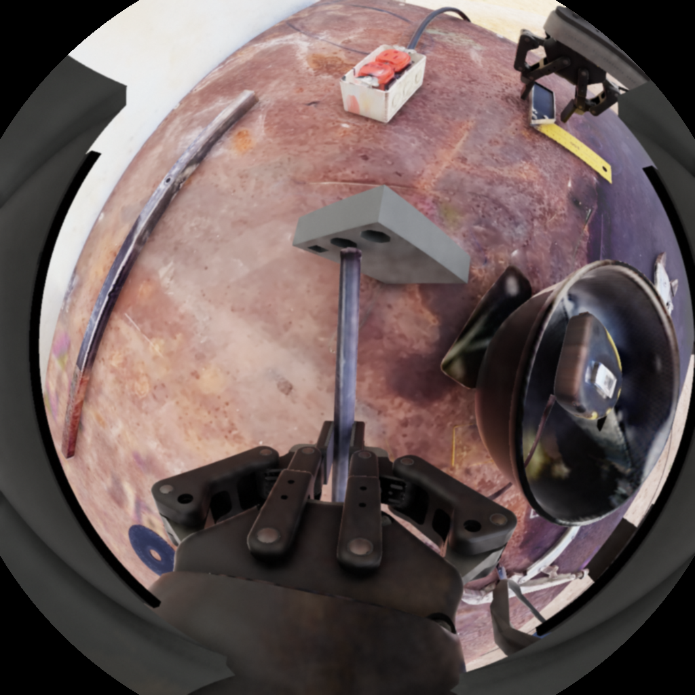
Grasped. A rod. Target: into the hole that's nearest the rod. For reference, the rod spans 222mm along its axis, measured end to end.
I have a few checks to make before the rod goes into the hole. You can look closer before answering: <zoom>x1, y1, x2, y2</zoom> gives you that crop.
<zoom>290, 200, 420, 330</zoom>
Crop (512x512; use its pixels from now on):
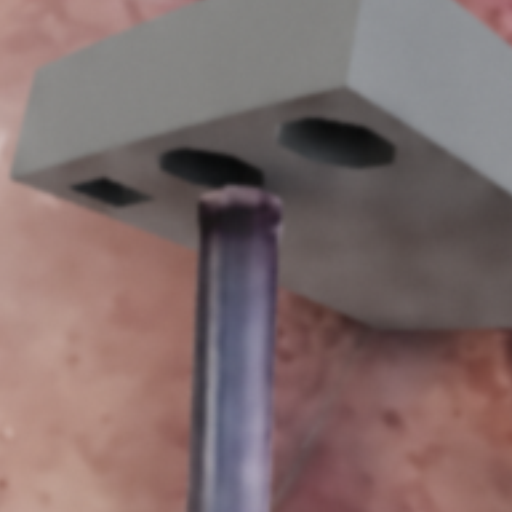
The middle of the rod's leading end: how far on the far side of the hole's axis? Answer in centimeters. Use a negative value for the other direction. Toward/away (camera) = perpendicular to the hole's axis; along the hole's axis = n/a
0.0
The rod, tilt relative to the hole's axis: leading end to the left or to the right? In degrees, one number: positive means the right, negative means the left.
-8
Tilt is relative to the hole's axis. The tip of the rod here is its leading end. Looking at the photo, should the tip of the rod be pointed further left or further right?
It should be pointed further right.
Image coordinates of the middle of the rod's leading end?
[241, 195]
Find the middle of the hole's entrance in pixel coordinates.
[210, 170]
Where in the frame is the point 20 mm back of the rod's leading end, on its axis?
[235, 326]
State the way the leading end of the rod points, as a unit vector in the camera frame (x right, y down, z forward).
[0.04, -1.00, -0.02]
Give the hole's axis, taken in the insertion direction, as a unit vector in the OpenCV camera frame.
[0.18, -0.98, -0.02]
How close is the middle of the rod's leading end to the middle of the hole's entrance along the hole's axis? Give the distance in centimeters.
0.3 cm
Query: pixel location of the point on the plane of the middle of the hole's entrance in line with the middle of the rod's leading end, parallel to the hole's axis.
[244, 177]
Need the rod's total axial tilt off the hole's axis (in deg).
8
